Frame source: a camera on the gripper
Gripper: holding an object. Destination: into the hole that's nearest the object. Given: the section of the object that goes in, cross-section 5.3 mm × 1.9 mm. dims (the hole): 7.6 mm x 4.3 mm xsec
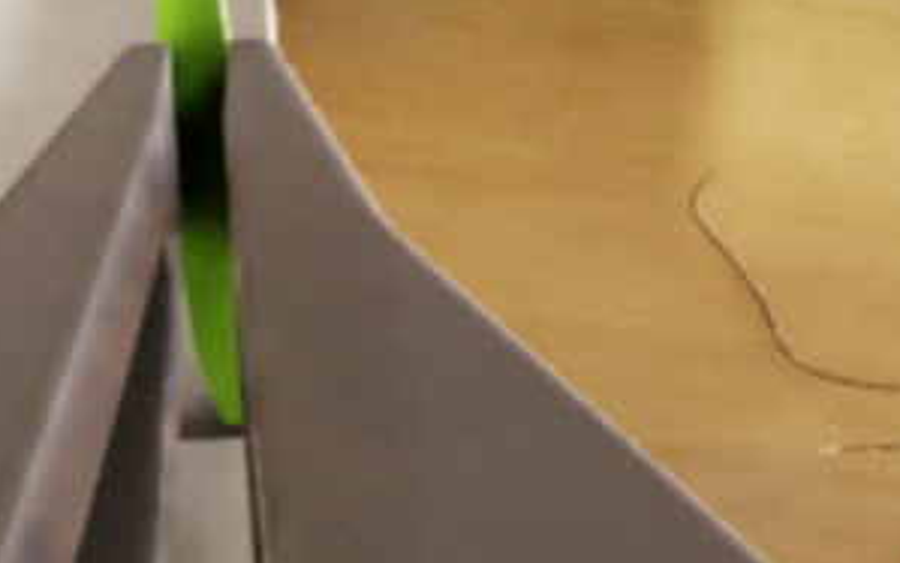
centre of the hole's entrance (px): (205, 416)
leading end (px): (237, 415)
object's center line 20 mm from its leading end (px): (210, 219)
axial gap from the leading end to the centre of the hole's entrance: 2.5 mm
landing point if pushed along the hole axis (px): (240, 433)

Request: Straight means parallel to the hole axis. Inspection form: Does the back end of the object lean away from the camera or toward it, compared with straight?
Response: The back end leans 11° away from the camera.

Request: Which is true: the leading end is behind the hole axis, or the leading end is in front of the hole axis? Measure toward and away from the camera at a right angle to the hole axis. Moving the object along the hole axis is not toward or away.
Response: in front

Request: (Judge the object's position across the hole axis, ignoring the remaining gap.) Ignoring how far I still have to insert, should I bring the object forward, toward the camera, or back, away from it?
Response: I should bring it back.

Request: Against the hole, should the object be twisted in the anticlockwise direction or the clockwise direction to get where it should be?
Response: anticlockwise

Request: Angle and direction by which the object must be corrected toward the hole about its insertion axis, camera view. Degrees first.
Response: 10° counterclockwise

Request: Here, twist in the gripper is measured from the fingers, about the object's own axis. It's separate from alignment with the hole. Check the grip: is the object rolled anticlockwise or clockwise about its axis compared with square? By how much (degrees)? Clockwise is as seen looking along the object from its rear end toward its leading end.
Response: 9° clockwise
